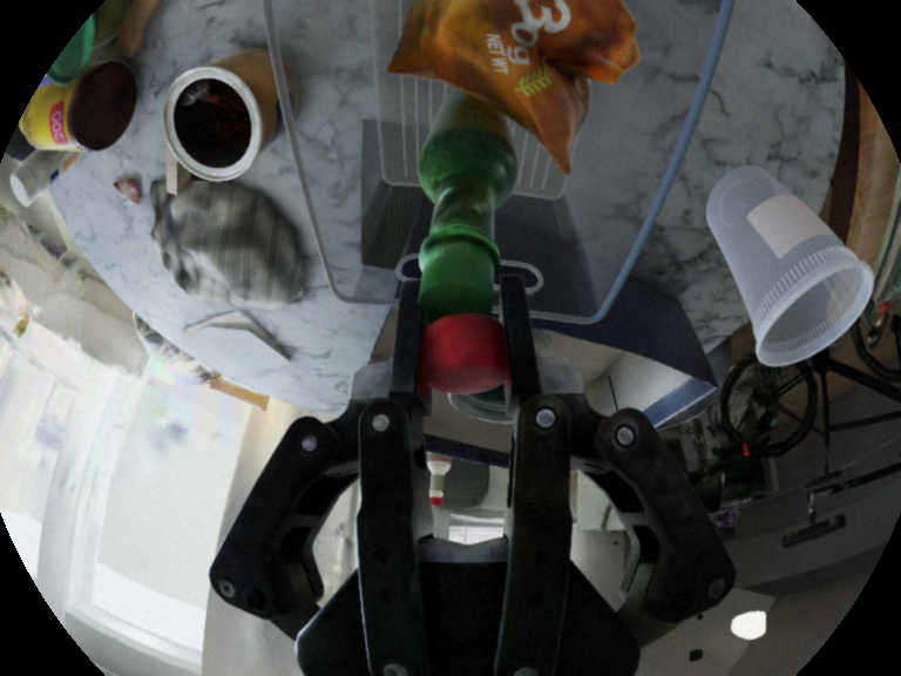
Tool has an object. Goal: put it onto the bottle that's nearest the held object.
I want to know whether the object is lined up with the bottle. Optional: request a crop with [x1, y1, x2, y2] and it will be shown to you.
[400, 250, 580, 430]
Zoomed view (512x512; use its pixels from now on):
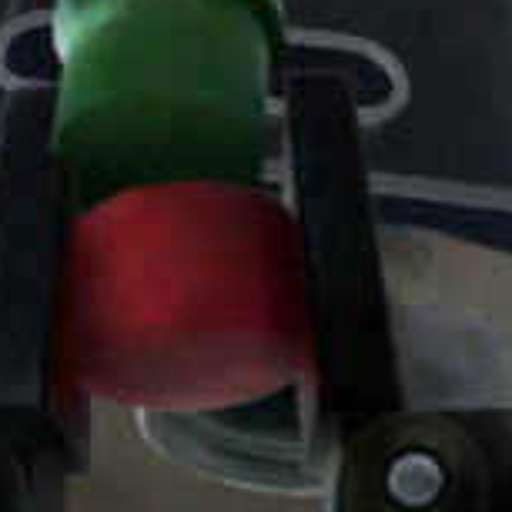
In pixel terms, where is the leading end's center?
(184, 245)
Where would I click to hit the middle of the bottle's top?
(156, 169)
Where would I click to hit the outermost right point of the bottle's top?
(263, 178)
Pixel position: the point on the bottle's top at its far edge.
(152, 232)
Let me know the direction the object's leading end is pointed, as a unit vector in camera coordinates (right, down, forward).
[-0.01, -0.86, 0.50]
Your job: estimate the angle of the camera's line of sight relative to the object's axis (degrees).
60
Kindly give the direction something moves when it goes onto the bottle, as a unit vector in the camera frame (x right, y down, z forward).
[0.08, -0.82, 0.57]
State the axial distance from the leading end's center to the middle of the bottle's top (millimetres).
3.4
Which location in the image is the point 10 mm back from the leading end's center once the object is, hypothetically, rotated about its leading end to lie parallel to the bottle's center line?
(178, 329)
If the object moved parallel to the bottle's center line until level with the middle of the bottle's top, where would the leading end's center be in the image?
(186, 219)
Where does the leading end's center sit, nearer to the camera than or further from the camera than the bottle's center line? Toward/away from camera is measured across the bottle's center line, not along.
further
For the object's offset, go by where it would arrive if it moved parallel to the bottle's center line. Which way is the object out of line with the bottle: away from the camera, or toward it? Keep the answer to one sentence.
It is out of line away from the camera.
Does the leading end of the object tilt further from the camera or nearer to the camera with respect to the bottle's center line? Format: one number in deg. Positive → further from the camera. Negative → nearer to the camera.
-5
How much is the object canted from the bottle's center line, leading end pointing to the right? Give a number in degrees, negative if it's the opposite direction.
-6
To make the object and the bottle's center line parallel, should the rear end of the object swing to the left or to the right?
left
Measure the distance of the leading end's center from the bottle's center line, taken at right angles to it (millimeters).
8.5
